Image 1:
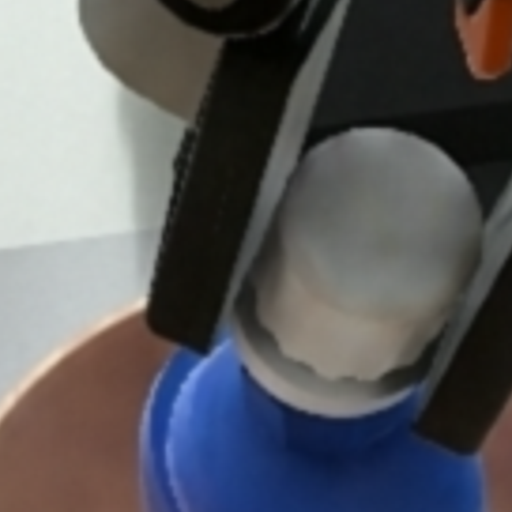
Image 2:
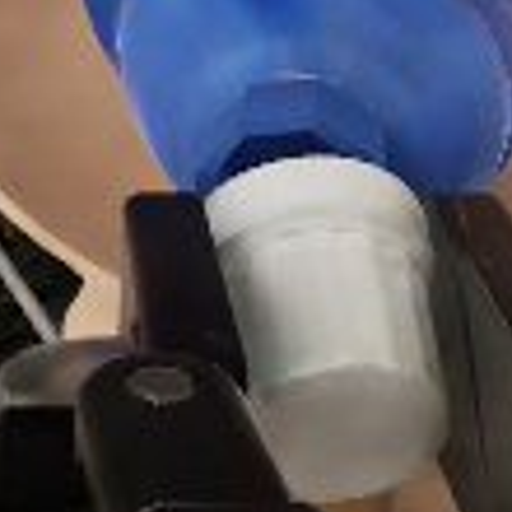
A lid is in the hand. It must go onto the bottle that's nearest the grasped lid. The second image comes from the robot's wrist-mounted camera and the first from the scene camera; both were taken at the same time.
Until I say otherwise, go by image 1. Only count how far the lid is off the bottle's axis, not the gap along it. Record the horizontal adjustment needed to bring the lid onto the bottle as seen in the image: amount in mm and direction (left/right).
1.5 mm left

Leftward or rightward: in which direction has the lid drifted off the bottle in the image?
Rightward

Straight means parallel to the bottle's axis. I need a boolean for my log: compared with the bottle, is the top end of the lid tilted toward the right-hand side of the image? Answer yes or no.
yes

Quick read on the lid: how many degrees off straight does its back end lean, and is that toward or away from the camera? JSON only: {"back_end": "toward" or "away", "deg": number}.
{"back_end": "toward", "deg": 18}

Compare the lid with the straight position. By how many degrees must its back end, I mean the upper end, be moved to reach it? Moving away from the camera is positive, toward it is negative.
+18°

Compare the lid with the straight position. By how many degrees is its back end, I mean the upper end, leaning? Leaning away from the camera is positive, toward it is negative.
-18°
